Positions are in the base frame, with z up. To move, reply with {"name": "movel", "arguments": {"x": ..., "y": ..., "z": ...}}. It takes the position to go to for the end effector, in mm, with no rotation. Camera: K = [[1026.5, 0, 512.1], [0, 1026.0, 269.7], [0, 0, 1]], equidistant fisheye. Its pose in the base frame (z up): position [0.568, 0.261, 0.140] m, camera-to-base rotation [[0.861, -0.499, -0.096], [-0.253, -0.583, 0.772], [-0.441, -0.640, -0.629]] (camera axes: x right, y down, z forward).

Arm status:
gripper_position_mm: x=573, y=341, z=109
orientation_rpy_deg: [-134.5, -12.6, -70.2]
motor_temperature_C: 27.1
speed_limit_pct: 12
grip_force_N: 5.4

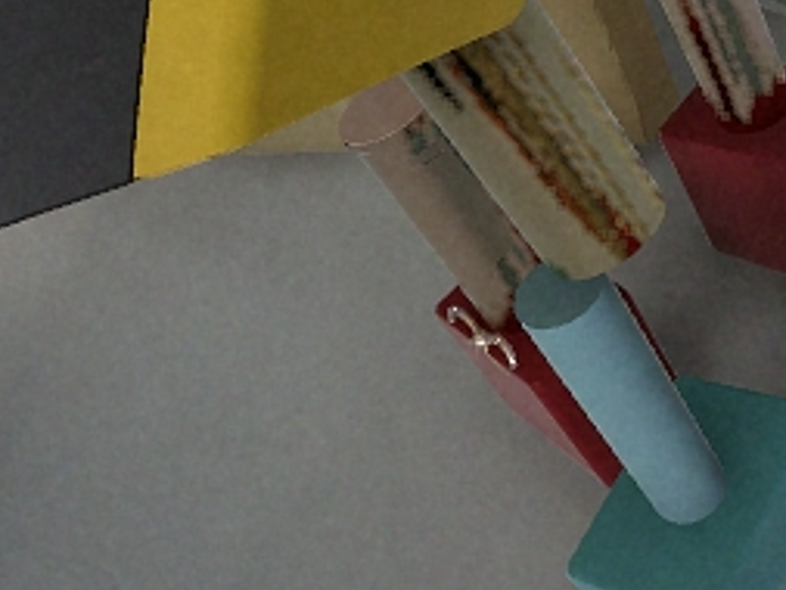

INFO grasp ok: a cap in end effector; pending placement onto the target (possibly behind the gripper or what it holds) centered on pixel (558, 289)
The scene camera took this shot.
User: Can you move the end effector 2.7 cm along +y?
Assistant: {"name": "movel", "arguments": {"x": 573, "y": 368, "z": 109}}
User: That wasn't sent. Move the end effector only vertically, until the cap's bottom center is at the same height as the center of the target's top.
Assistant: {"name": "movel", "arguments": {"x": 573, "y": 341, "z": 107}}
